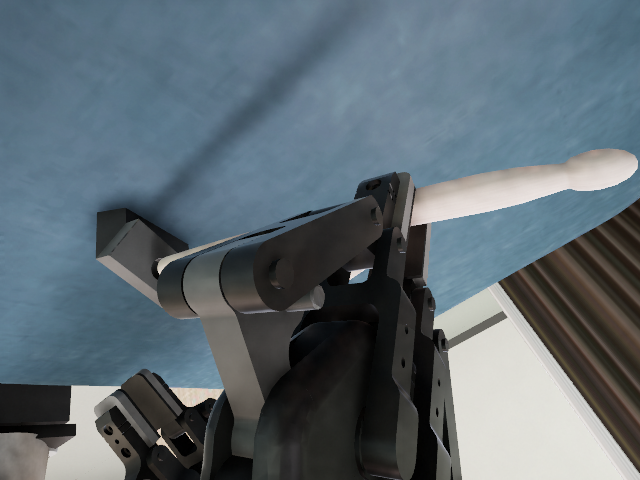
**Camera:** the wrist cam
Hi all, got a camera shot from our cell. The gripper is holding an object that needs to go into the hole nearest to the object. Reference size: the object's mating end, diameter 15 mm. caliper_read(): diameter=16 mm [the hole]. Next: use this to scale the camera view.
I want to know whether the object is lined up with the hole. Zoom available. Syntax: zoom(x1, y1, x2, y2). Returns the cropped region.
zoom(110, 230, 210, 330)
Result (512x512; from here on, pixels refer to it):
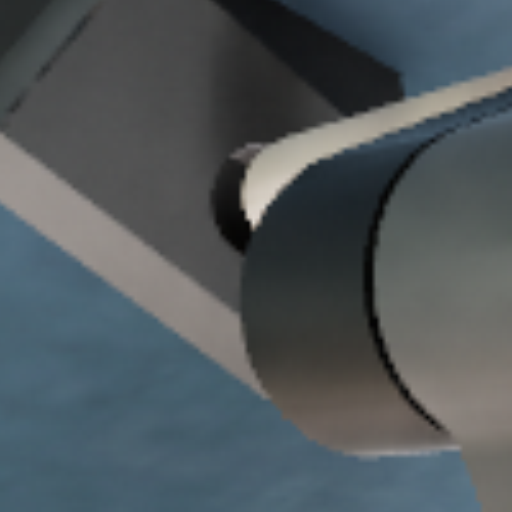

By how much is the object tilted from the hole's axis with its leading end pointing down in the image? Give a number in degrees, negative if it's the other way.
1

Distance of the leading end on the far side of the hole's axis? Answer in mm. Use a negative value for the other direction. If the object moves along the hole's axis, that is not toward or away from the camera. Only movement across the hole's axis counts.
-3.3
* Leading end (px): [285, 197]
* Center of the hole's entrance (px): [268, 202]
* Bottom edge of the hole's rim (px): [279, 261]
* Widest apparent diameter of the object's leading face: 107 px
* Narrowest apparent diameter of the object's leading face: 95 px
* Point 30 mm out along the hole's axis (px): [409, 174]
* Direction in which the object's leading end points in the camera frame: [-0.83, 0.19, 0.52]
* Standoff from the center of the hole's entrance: 9.0 mm
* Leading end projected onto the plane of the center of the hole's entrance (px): [245, 205]
